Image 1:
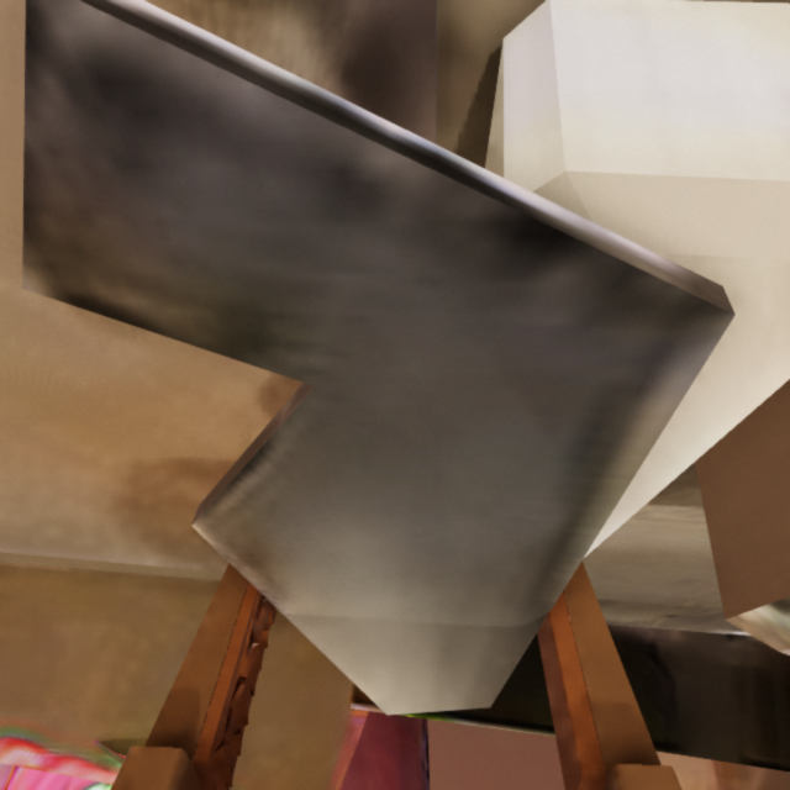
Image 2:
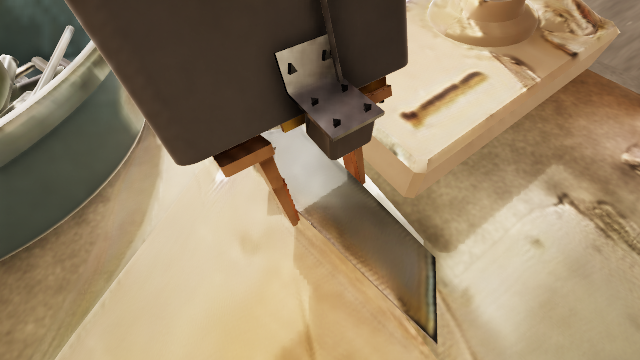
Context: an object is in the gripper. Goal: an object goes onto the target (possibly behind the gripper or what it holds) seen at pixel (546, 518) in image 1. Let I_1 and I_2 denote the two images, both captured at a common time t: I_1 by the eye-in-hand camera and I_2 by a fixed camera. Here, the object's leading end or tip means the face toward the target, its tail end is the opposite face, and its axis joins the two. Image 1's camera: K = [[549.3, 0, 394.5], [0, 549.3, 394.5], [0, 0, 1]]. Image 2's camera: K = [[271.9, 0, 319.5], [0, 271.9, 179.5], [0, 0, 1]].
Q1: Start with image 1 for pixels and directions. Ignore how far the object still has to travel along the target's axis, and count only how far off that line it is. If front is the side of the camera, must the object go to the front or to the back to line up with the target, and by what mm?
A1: To the front, 10 mm.

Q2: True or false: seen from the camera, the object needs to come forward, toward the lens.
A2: True

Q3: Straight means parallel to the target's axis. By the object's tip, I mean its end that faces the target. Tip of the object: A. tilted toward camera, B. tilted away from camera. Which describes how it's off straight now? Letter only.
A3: B

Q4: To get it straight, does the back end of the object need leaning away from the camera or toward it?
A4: Away from the camera

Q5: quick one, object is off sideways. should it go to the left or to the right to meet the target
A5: to the right
